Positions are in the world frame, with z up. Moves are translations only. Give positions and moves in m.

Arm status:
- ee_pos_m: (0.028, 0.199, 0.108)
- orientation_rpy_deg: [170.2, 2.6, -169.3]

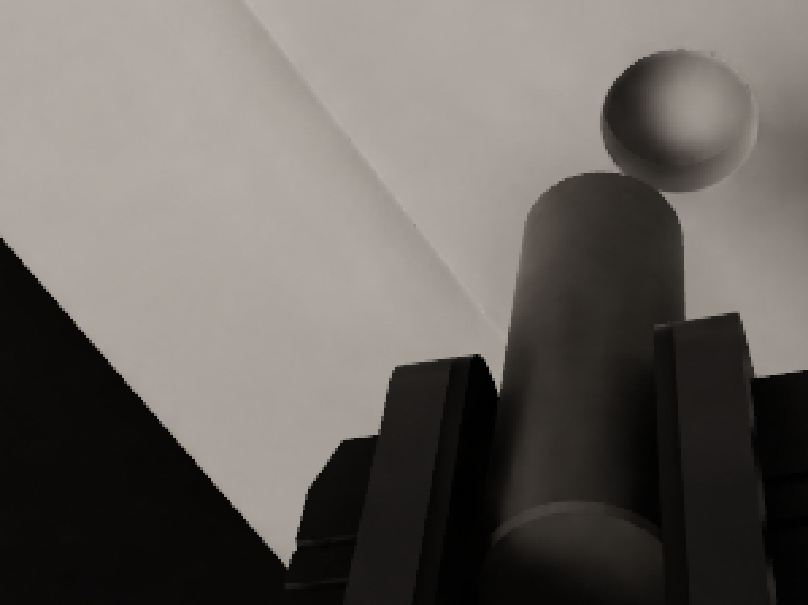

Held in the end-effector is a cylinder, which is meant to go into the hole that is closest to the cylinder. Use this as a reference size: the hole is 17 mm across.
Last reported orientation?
[170.2, 2.6, -169.3]
